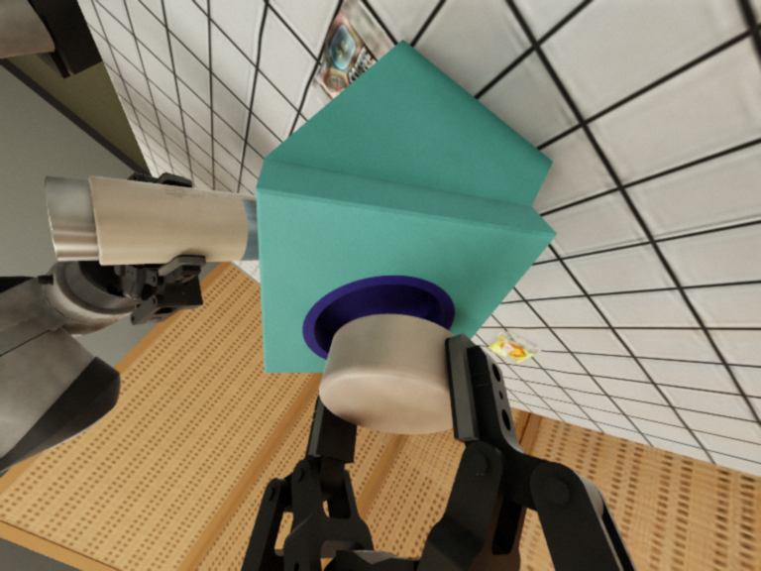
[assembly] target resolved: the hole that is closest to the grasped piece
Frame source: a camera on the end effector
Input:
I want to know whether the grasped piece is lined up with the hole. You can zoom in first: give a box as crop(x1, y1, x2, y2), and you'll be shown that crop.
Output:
crop(250, 200, 560, 510)
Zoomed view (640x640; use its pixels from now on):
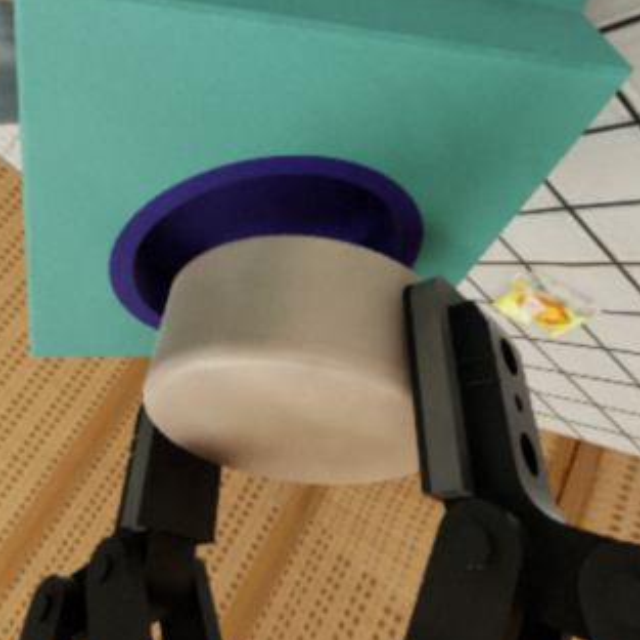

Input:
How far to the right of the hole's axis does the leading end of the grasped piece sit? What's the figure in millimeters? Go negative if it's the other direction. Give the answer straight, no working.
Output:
6

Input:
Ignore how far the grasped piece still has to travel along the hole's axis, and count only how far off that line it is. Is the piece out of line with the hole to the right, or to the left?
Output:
right

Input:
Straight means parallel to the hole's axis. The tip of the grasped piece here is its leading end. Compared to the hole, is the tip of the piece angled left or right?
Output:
Right.

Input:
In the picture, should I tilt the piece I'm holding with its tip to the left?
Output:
Yes

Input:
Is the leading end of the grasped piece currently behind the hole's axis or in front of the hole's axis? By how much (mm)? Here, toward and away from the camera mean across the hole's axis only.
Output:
Behind, 2 mm

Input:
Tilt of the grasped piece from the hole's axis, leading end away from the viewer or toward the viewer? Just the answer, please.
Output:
Away

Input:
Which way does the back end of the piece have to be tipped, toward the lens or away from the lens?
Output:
Away from the lens
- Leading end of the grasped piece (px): (303, 320)
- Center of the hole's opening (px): (270, 267)
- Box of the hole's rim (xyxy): [133, 174, 401, 335]
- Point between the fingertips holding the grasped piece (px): (301, 343)
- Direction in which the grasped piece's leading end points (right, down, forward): [0.12, -0.71, 0.69]
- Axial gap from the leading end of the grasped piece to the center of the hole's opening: 15 mm
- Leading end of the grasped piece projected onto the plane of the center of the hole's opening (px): (292, 266)
